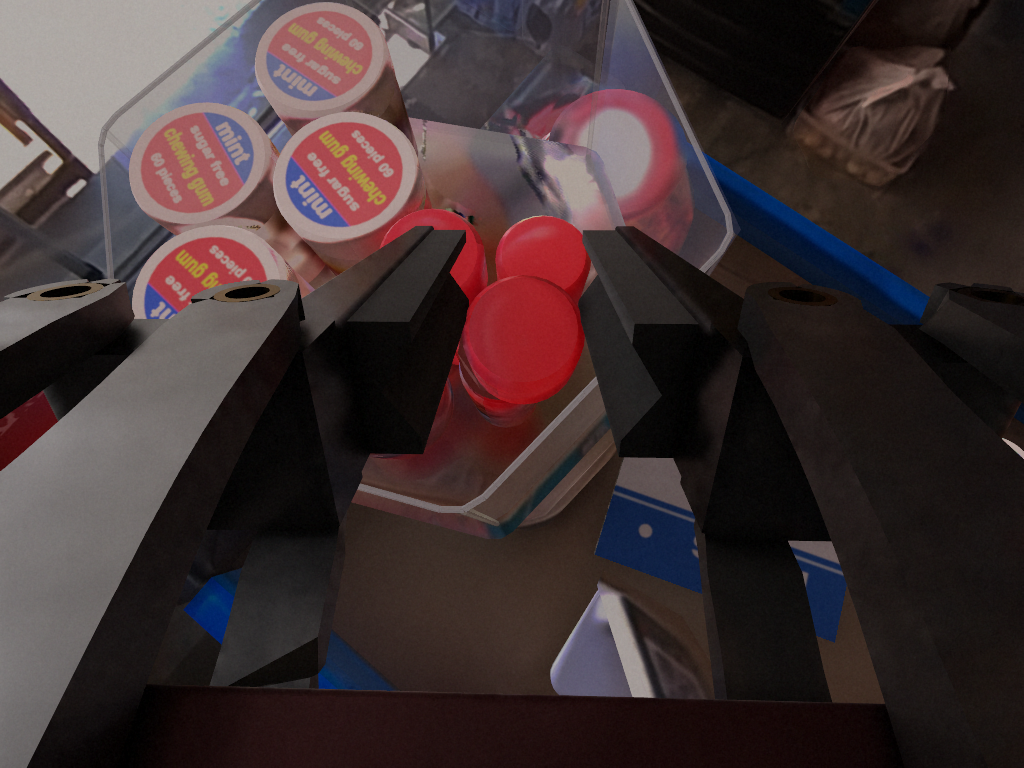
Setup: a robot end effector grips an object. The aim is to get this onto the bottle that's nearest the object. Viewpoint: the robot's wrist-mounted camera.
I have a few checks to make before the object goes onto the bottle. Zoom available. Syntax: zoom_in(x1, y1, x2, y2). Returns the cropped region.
zoom_in(410, 270, 620, 480)
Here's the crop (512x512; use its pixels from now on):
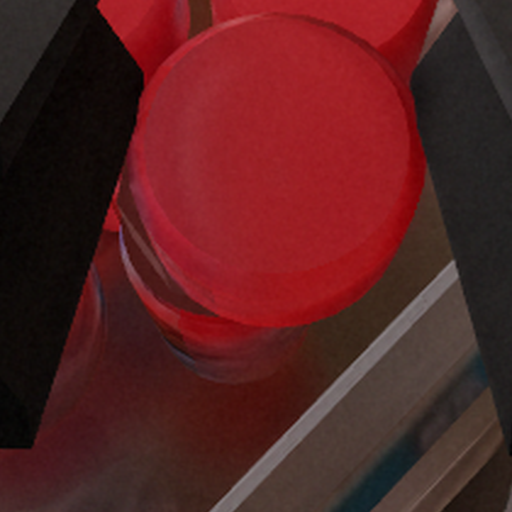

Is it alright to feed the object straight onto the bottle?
No. Shift the object 6.7 mm to the left and 5.0 mm further from the camera. Then push it straight on.
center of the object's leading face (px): [275, 198]
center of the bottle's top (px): [215, 180]
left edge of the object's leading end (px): [144, 206]
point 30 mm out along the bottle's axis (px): [202, 90]
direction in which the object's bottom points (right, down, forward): [0.02, 0.20, 0.98]
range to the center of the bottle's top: 14.1 cm
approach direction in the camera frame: [0.01, 0.20, 0.98]
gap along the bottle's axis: 8.6 mm
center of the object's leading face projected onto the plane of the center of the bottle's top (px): [275, 217]
